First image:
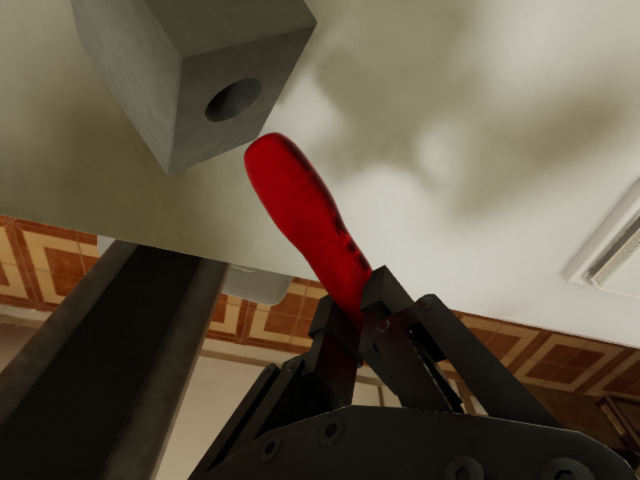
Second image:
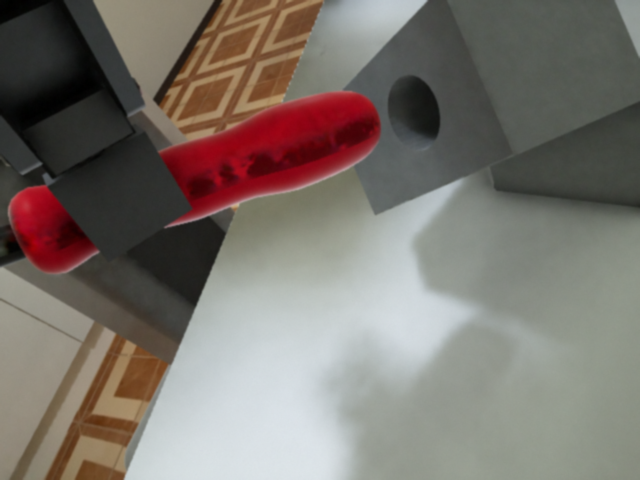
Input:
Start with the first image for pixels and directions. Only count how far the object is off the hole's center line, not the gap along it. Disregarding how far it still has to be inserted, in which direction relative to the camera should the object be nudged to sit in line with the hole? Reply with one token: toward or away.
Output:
away
